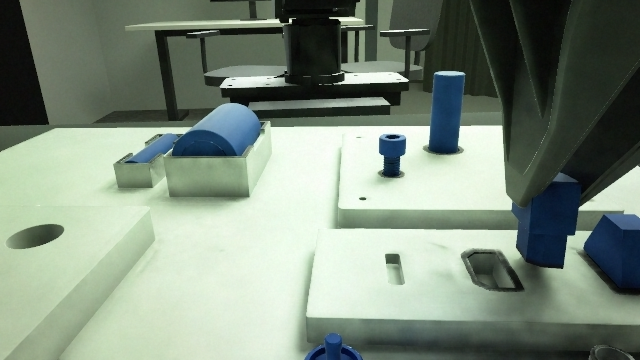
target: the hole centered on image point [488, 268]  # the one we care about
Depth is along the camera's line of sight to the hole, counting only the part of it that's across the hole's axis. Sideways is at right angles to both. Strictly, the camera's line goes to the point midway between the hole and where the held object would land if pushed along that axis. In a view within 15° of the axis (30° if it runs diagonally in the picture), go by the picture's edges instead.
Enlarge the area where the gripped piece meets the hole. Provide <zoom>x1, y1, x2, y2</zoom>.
<zoom>400, 120, 640, 360</zoom>
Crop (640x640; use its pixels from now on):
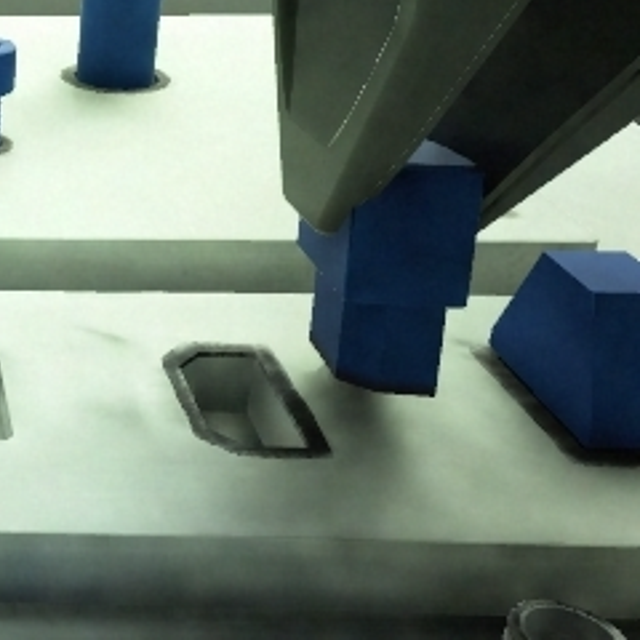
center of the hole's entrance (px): (236, 396)
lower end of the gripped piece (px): (364, 361)
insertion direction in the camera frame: [0.02, 0.93, 0.38]
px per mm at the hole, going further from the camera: 4.6
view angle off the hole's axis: 58°
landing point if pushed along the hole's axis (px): (357, 397)

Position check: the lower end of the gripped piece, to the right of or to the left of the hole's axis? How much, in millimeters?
right, 12.4 mm

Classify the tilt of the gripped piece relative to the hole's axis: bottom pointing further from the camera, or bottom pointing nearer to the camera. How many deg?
nearer, 9°

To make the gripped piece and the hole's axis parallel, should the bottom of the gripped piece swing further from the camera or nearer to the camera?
further

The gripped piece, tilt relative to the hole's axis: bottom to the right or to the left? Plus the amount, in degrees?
right, 3°

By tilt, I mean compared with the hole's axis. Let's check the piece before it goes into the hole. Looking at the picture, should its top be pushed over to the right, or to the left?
Right
